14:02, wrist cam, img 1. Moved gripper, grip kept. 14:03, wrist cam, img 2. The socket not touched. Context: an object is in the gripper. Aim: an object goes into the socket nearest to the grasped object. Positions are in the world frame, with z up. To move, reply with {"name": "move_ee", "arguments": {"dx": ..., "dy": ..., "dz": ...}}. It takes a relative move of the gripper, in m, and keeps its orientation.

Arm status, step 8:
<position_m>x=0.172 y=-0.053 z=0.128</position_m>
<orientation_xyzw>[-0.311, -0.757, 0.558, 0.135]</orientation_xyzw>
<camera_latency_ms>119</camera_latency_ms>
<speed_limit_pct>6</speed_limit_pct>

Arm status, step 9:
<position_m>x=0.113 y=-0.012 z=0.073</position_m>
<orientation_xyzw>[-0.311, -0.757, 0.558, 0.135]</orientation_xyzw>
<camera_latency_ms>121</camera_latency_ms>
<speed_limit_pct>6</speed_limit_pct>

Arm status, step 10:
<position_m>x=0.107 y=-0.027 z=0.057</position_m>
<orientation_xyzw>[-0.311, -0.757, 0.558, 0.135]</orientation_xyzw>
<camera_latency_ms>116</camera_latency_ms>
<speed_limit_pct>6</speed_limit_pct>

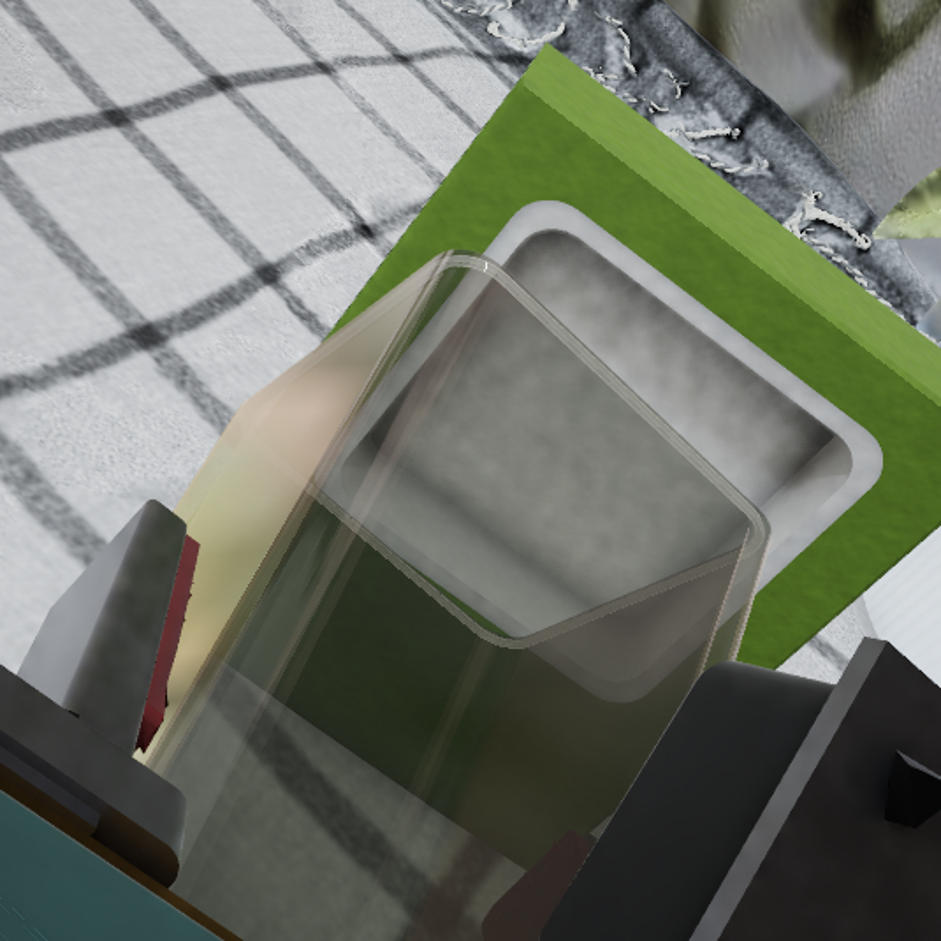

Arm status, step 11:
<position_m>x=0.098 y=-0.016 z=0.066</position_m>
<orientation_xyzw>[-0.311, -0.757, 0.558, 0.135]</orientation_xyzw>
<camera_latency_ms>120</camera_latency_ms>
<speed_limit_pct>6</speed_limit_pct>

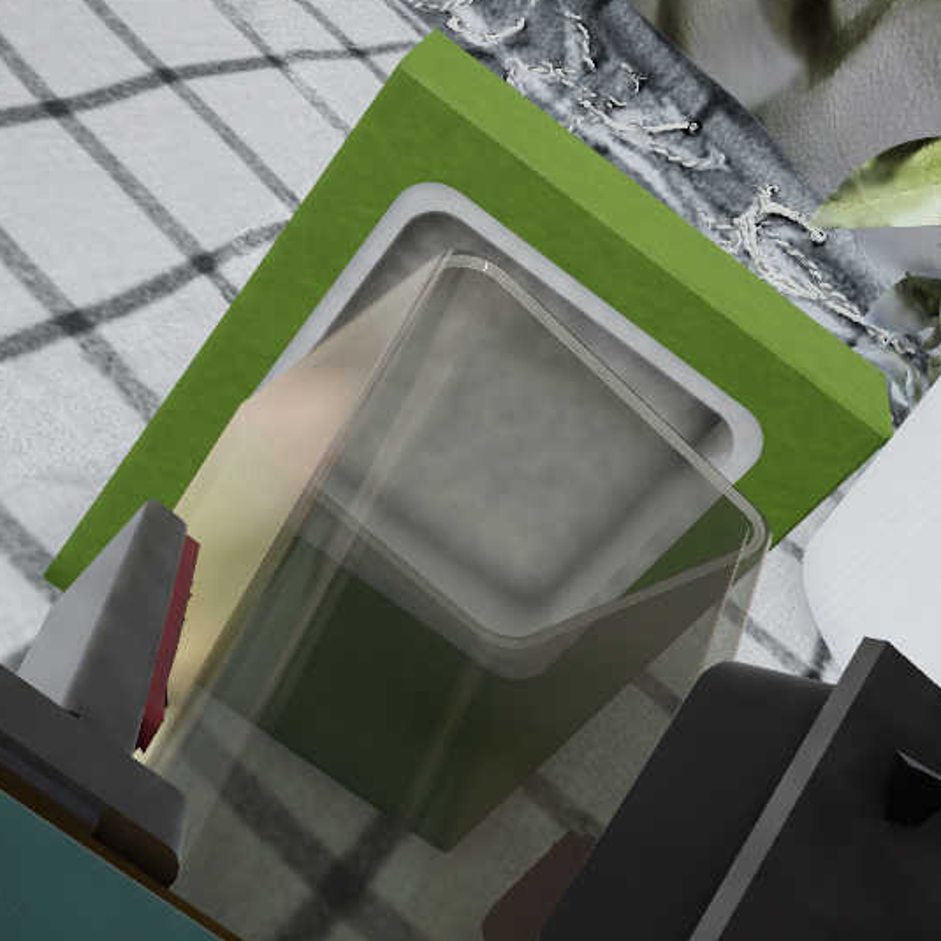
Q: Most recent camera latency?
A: 120 ms
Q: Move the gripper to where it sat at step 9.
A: {"name": "move_ee", "arguments": {"dx": 0.015, "dy": 0.004, "dz": 0.007}}
